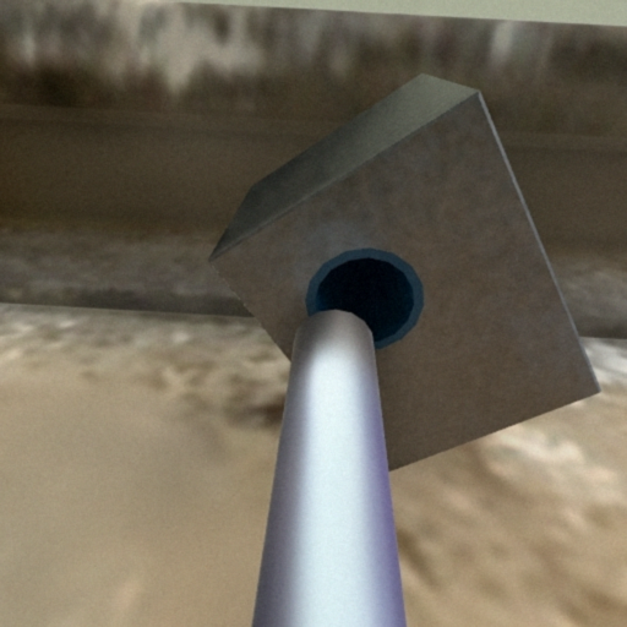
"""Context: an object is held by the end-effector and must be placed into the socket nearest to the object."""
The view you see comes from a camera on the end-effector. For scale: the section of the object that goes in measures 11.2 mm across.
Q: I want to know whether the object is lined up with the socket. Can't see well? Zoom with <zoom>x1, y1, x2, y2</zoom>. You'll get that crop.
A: <zoom>140, 220, 530, 610</zoom>
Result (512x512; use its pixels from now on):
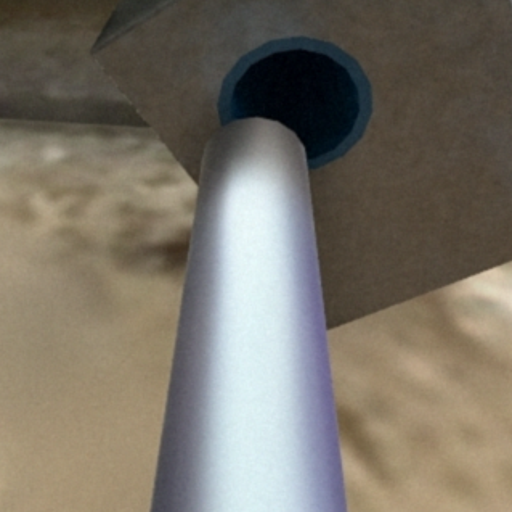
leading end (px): (254, 162)
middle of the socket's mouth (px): (294, 108)
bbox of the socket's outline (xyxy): [229, 48, 359, 162]
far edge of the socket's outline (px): (296, 162)
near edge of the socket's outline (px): (292, 48)
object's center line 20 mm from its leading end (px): (252, 306)
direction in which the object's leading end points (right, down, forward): [0.05, -0.52, 0.86]
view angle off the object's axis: 34.9 degrees
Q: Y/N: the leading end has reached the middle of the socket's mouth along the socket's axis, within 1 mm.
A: no
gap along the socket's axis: 13 mm
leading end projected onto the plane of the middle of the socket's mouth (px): (254, 103)
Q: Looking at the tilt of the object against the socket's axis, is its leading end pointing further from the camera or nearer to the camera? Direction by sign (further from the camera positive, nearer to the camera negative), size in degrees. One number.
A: -0.1
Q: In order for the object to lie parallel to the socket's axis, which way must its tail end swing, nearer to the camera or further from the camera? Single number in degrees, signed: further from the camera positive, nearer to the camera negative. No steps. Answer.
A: -0.1
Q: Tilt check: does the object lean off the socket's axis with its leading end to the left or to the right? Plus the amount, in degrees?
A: 0.5 degrees right
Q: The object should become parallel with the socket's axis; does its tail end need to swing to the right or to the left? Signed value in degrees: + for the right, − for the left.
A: 0.5
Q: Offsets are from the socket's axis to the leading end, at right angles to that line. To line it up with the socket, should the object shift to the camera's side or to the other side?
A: the other side
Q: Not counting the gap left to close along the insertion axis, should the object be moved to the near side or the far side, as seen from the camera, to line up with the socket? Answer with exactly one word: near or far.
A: far
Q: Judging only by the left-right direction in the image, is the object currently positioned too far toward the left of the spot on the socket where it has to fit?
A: Yes
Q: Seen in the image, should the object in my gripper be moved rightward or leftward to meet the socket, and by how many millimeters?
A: Rightward, 5 mm
